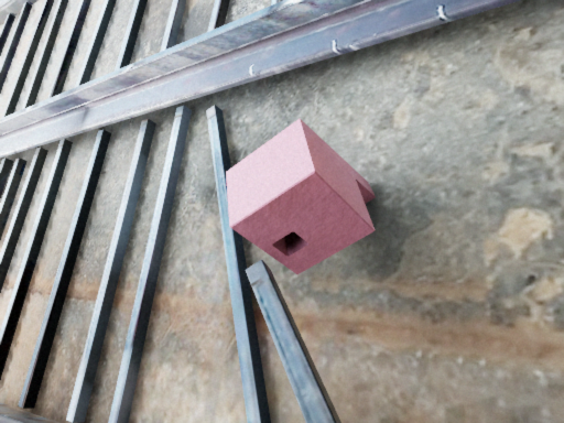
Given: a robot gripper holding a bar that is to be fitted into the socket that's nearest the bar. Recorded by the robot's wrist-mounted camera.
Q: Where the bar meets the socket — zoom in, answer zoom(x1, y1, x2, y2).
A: zoom(170, 160, 350, 340)
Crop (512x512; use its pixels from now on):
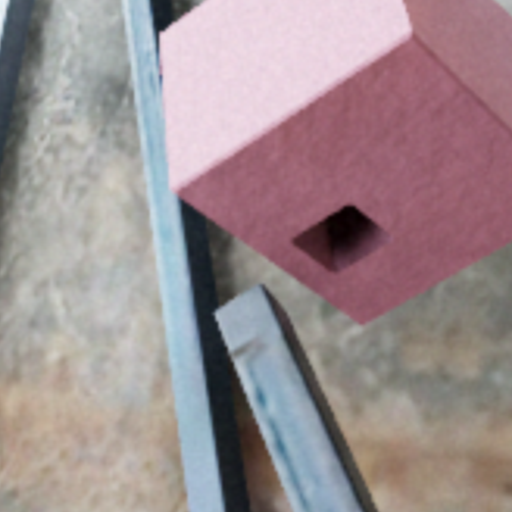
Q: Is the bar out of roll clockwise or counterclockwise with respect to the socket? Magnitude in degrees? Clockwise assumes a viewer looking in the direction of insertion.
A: Clockwise, 13°
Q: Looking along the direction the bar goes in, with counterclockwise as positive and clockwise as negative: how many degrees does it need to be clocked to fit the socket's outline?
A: 13°
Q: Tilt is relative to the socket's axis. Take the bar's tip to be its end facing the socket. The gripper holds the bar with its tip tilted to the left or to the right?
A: The tip is tilted to the left.
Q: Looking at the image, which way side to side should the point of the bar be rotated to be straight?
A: Right
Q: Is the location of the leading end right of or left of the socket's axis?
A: Left
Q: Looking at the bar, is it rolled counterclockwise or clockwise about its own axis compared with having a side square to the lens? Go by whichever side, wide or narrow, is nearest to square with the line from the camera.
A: Counterclockwise
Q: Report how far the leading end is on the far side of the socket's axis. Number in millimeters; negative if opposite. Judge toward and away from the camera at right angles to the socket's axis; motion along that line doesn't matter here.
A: 11.8
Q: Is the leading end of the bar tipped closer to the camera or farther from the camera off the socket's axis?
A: Farther
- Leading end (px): (250, 311)
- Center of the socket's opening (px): (342, 239)
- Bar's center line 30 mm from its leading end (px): (299, 426)
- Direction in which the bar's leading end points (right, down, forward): [-0.33, -0.57, 0.75]
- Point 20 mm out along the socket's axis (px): (358, 325)
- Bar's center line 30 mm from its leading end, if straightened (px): (266, 446)
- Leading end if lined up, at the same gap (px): (345, 256)
